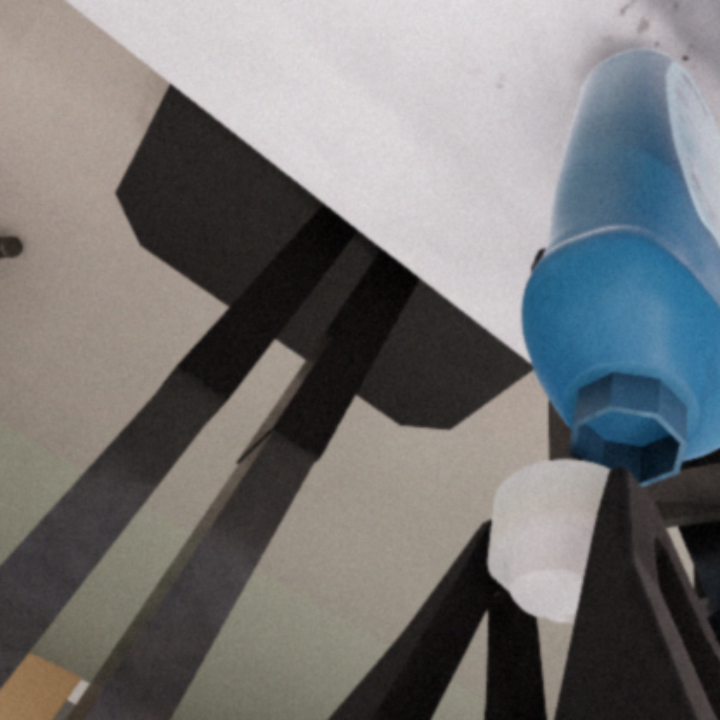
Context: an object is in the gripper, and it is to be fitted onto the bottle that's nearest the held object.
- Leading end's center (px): (565, 506)
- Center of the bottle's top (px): (625, 448)
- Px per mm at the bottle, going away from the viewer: 3.0
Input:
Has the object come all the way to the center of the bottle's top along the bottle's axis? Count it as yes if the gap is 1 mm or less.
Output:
No
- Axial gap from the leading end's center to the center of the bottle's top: 0.009 m
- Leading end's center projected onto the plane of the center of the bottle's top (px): (570, 474)
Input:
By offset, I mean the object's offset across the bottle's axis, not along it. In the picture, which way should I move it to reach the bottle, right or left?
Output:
right
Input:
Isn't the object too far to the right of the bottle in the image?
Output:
No
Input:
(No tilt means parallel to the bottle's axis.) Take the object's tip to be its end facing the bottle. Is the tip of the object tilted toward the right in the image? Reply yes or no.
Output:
no
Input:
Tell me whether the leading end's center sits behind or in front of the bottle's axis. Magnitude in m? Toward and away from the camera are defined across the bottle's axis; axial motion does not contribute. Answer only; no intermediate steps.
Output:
0.012 m behind
